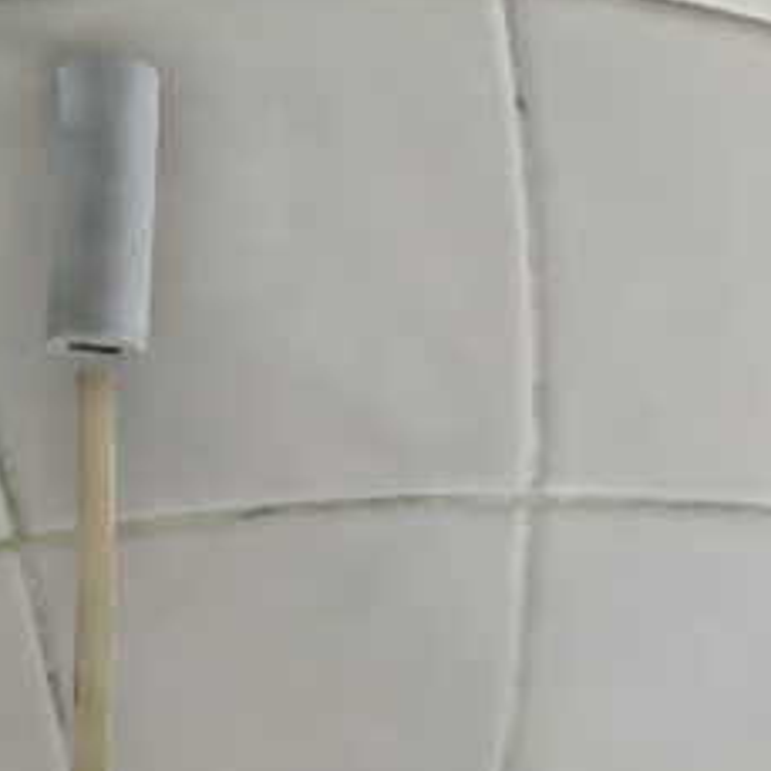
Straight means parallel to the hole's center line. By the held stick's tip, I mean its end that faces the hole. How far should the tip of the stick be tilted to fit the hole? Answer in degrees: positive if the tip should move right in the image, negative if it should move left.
+4°
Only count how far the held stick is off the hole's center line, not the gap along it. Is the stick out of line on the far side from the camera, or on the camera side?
On the far side from the camera, 3.6 mm.
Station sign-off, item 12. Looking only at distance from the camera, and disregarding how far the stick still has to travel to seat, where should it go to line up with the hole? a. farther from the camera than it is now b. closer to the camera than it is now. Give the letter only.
b
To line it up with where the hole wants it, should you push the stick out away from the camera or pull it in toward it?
Pull in
